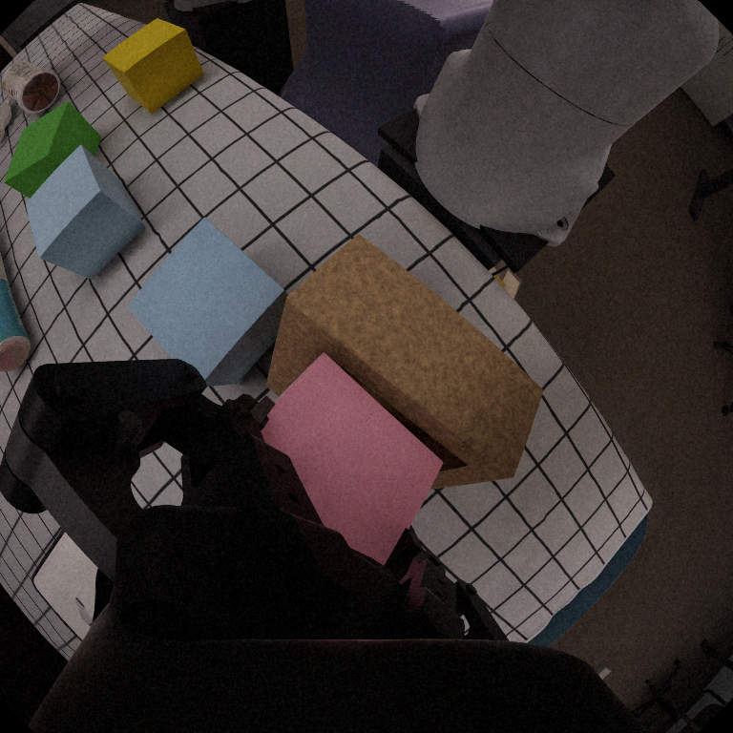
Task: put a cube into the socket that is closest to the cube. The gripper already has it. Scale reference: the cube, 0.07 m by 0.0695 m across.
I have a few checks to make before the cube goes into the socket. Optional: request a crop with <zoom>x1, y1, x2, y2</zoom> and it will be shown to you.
<zoom>210, 240, 530, 560</zoom>
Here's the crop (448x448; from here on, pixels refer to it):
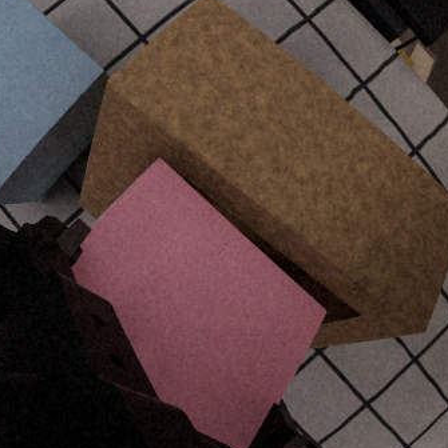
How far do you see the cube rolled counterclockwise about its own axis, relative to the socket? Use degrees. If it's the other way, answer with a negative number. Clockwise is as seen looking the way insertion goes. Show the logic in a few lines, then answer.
Across its leading end, its midline runs from [121, 193] to [266, 321]
Matched to the socket, that would run from [118, 198] to [273, 319]
So it's rolled about 8° clockwise
Final answer: -8
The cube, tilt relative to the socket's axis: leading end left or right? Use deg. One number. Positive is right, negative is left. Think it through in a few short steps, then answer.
Leading end at [196, 261]
30 mm back along its center line: [148, 328]
If it were straight, that would be at [147, 329]
The difference has a component of 0.3 px right
At about 3.07 px/mm, that's 0.3 / 3.07 = 0.1 mm
Its tail end leans asin(0.1 / 30) = 0° that way
Final answer: 0
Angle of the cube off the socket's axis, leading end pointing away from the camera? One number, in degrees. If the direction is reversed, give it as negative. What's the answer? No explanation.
5
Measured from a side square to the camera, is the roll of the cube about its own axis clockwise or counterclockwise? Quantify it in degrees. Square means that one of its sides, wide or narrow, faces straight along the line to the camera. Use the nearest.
Clockwise, 15°
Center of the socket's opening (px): [233, 272]
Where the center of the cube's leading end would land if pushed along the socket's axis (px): [205, 248]
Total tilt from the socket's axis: 5°
